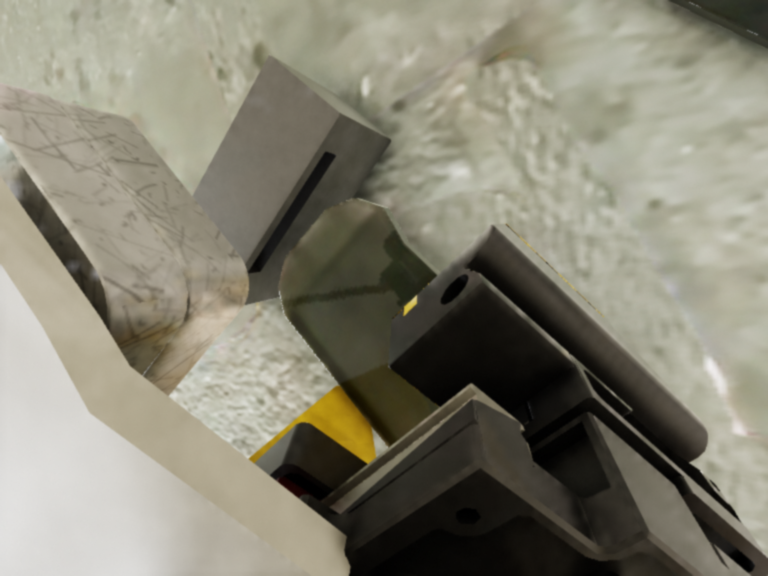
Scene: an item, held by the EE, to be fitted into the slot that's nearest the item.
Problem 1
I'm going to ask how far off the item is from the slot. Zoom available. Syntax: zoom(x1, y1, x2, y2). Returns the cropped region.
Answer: zoom(220, 110, 510, 400)
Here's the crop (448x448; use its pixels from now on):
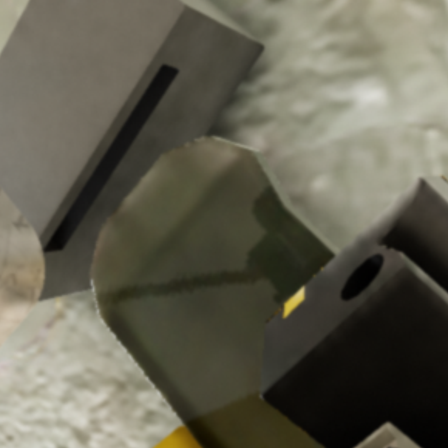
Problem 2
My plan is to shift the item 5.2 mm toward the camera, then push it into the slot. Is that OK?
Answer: Not yet. Swing the item's back end 5 deg up in the image, pivoting on its leading end. Then make that move, and guide it straight in.
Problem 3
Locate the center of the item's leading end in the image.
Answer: x=134, y=192
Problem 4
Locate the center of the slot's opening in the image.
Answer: x=108, y=164
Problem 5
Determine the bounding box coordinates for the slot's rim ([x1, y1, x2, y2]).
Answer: [41, 63, 180, 252]
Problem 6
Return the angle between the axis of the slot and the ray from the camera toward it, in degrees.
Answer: 63 deg
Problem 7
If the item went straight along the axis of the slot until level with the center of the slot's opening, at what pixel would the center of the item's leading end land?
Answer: x=114, y=173
